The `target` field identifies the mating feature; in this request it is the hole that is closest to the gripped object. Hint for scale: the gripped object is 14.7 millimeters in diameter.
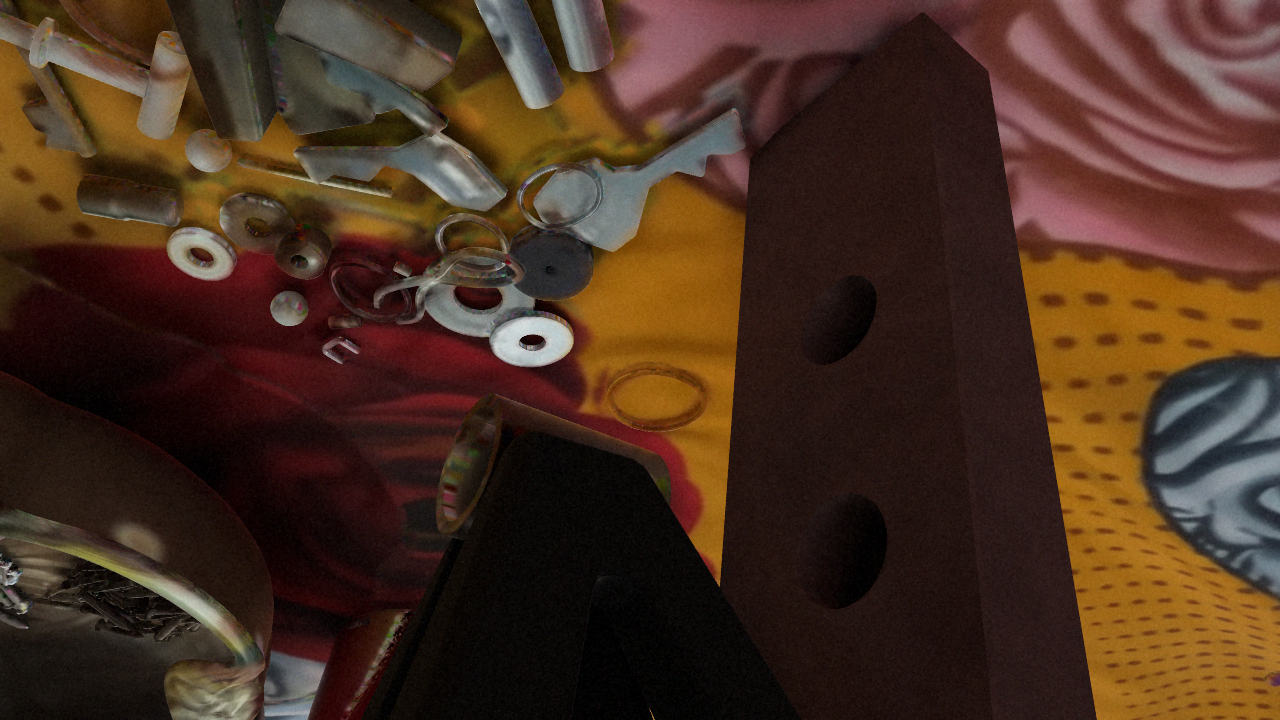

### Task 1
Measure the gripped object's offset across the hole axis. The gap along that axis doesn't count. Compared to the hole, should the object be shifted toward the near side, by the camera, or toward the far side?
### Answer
Toward the far side, 3.6 mm.

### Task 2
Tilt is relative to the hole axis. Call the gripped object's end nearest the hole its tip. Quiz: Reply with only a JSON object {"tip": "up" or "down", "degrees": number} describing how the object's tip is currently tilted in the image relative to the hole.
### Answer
{"tip": "up", "degrees": 3.3}

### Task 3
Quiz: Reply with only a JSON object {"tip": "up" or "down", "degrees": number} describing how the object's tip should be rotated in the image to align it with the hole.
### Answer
{"tip": "down", "degrees": 3.3}

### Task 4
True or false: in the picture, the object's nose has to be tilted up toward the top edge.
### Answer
False

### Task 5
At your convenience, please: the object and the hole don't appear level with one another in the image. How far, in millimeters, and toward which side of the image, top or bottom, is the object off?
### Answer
Toward the bottom, 5.7 mm

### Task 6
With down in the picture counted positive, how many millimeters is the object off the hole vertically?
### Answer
5.7 mm

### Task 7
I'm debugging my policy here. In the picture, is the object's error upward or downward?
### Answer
Downward
